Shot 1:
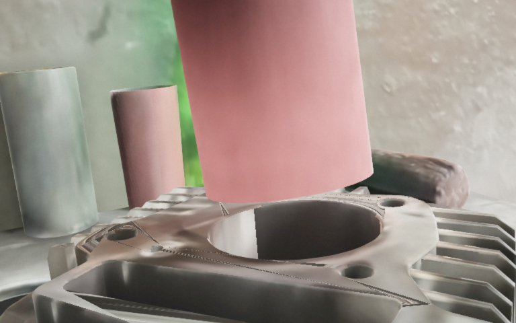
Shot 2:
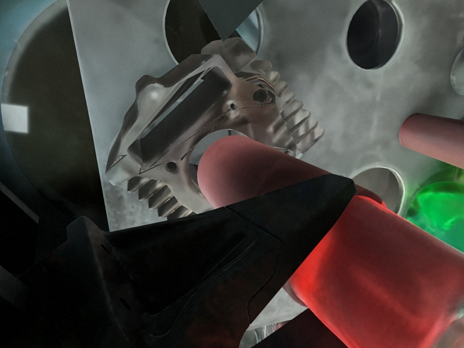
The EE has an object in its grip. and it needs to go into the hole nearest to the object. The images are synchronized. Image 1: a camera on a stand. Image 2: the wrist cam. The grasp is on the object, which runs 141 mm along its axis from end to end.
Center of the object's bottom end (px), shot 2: (232, 171)
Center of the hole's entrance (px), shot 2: (225, 165)
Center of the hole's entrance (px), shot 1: (294, 225)
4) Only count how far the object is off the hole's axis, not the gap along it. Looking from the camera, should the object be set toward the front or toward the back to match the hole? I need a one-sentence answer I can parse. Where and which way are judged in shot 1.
It should be set toward the front.
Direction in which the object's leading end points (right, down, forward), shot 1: [0.16, 0.98, 0.13]
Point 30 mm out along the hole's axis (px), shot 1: (286, 118)
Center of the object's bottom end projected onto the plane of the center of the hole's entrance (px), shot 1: (291, 224)
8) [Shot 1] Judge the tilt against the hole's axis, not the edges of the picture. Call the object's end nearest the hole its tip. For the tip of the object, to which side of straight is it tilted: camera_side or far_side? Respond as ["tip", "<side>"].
["tip", "camera_side"]
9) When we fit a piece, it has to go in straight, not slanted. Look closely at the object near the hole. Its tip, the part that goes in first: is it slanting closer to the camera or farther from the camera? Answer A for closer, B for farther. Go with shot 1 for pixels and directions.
A
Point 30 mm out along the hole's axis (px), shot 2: (239, 182)
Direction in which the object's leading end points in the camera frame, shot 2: [-0.39, -0.30, 0.87]
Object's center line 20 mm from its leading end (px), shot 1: (277, 109)
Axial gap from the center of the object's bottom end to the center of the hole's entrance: 12 mm
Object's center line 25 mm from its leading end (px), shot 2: (250, 185)
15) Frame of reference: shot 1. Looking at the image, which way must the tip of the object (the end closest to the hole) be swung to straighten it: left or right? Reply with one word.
left
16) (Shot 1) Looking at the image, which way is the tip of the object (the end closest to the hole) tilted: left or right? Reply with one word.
right
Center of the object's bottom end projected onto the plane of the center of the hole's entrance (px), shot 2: (227, 165)
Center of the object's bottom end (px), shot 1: (288, 181)
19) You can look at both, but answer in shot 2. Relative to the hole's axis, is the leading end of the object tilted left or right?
Left
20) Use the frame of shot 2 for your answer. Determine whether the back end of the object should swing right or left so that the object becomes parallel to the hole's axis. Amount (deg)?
6 degrees left
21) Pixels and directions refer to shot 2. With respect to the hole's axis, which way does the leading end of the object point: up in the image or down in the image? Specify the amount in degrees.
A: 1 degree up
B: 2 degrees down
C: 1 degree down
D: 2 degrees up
B
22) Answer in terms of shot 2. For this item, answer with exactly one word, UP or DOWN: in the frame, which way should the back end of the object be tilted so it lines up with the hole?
DOWN
